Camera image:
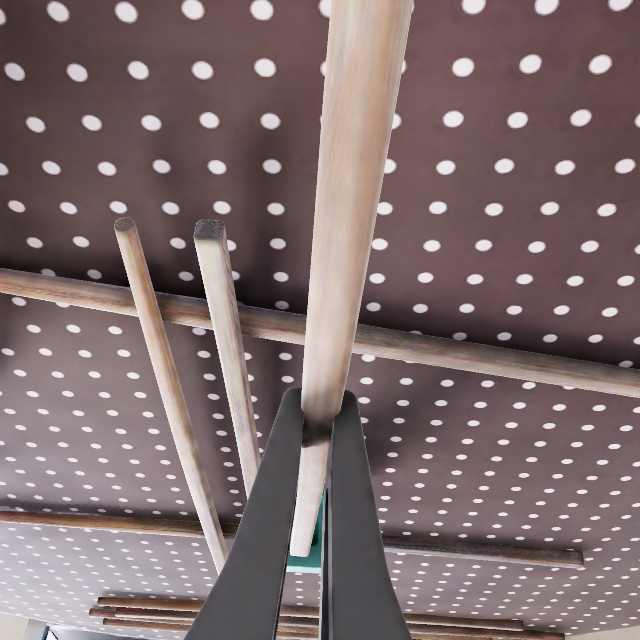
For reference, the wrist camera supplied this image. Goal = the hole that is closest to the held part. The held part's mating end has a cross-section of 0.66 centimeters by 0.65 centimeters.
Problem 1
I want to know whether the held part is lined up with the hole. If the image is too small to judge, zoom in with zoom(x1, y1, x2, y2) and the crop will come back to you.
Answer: zoom(250, 480, 350, 580)
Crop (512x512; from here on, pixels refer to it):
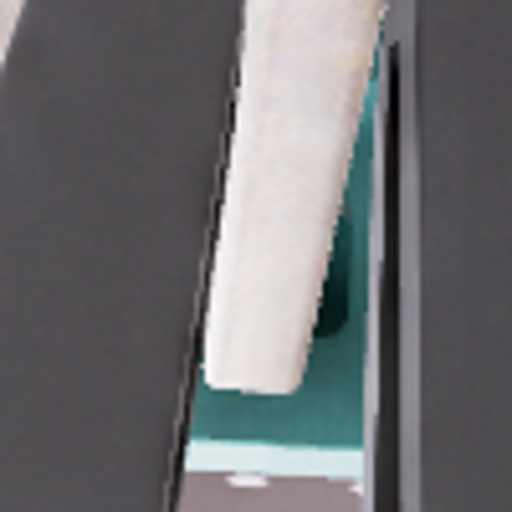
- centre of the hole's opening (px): (276, 256)
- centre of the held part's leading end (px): (255, 341)
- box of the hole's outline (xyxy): [197, 175, 355, 339]
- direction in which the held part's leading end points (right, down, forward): [-0.05, 0.46, 0.88]
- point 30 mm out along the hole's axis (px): (259, 194)

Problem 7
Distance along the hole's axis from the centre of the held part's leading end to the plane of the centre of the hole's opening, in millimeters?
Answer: Can't tell exactly when looking along the axis: about 0 to 9 mm. A side view would help.
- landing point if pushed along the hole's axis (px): (256, 344)
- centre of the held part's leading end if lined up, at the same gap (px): (275, 254)

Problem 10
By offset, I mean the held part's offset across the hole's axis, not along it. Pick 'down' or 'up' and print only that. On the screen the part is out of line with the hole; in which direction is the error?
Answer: down

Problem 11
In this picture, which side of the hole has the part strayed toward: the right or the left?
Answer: It has strayed toward the left.

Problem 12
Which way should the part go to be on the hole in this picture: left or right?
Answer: right

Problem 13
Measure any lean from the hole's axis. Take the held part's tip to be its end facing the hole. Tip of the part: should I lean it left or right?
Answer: Right.

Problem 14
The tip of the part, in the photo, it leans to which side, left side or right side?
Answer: left

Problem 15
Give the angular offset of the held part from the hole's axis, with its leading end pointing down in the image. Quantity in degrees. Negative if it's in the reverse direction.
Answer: +4.8
